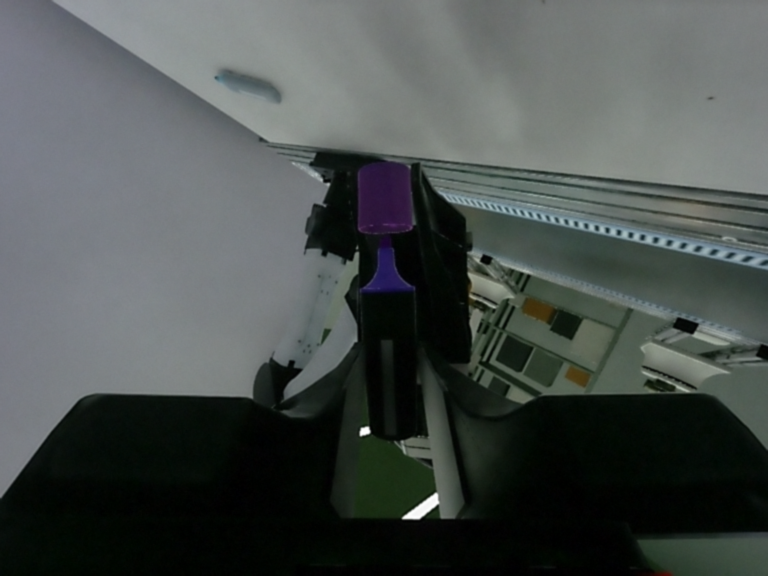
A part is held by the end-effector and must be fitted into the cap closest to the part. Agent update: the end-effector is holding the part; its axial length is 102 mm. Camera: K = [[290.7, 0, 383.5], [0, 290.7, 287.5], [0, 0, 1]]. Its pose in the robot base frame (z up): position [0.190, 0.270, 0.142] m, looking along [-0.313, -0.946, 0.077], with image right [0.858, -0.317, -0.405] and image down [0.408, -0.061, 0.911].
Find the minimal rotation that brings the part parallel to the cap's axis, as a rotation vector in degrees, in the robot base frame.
[-5, 1, 3]

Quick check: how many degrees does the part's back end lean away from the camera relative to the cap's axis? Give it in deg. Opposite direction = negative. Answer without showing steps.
6

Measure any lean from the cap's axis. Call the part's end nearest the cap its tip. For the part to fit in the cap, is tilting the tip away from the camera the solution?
Yes

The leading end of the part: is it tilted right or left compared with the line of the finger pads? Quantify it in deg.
left, 1°

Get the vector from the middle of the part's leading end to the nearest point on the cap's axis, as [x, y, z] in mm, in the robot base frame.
[0.1, 0.3, -0.1]

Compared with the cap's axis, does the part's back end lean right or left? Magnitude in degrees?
right, 1°

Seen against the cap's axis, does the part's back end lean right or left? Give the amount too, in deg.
right, 1°

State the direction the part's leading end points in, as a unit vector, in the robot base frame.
[-0.43, 0.10, -0.90]
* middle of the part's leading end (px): (385, 235)
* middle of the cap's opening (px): (385, 229)
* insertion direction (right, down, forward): [-0.02, -1.00, 0.07]
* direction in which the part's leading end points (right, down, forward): [-0.04, -1.00, -0.03]
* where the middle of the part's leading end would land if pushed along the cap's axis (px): (385, 229)
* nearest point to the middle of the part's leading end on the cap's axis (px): (385, 235)
